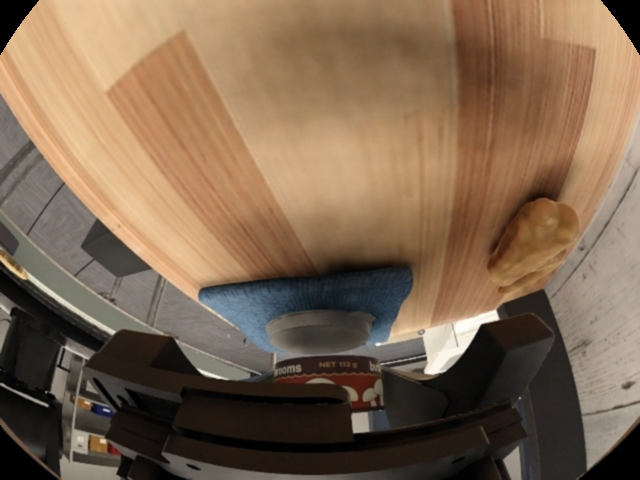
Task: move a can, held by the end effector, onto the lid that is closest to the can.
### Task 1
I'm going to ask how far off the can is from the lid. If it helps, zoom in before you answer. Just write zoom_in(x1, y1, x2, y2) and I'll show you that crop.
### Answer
zoom_in(210, 190, 420, 400)
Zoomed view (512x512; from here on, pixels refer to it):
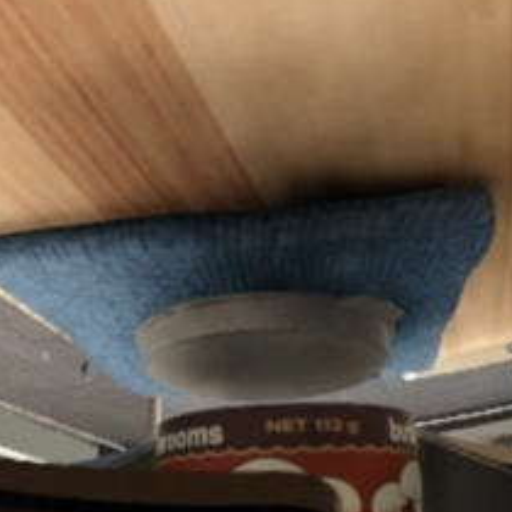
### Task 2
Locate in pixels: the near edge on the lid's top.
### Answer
(262, 330)
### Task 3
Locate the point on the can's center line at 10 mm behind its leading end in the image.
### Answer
(287, 469)
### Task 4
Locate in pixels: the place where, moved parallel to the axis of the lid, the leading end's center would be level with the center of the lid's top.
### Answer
(283, 380)
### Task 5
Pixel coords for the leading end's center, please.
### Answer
(286, 432)
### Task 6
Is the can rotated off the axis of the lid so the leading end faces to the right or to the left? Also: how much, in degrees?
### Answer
1 degree right
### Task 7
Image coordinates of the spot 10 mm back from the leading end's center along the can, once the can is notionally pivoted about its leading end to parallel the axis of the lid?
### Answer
(288, 469)
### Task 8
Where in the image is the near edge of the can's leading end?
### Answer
(287, 403)
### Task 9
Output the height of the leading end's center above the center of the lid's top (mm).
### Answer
14.3
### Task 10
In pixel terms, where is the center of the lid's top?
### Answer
(266, 373)
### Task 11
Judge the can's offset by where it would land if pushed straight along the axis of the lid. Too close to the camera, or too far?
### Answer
Too far.
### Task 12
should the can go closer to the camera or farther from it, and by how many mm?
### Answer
closer to the camera, 7.3 mm
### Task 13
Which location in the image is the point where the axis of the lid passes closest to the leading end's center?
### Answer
(268, 427)
